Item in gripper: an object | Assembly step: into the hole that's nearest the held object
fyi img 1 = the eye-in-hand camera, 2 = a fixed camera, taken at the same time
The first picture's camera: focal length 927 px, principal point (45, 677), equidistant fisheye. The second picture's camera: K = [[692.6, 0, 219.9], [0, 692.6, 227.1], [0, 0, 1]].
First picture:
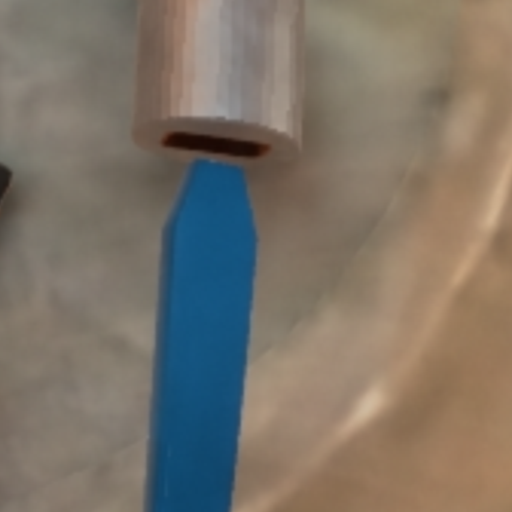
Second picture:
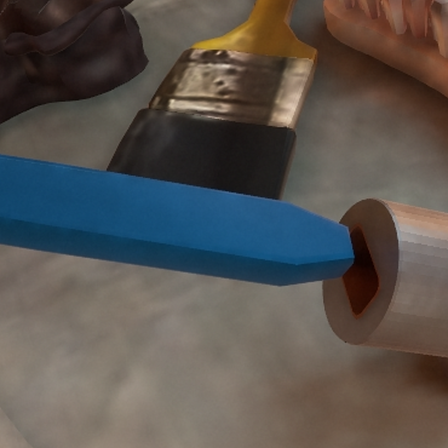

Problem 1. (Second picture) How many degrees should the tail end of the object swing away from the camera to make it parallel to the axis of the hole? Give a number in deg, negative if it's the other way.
-1
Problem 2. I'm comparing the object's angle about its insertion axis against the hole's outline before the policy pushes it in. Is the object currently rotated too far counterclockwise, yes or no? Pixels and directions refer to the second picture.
No.
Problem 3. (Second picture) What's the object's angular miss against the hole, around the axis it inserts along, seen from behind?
8 degrees clockwise
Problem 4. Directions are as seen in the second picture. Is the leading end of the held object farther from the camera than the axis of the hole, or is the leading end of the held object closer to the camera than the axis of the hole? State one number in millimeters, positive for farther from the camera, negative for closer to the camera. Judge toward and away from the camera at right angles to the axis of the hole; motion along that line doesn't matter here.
-1.9
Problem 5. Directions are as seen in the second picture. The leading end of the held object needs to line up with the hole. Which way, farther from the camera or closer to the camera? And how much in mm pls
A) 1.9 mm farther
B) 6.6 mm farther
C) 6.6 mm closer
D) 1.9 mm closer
A
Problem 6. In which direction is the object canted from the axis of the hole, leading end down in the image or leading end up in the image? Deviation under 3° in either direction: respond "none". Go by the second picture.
none
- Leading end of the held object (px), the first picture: (214, 164)
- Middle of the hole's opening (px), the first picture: (215, 145)
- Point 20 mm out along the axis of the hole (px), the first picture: (208, 251)
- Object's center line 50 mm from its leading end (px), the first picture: (193, 443)
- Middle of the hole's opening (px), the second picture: (357, 270)
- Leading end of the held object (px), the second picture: (344, 253)
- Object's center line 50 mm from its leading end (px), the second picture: (93, 214)
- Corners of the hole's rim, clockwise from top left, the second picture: (358, 221), (381, 286), (355, 320), (335, 255)
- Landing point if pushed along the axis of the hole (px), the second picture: (364, 256)
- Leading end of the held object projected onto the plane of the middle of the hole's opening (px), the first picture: (215, 140)
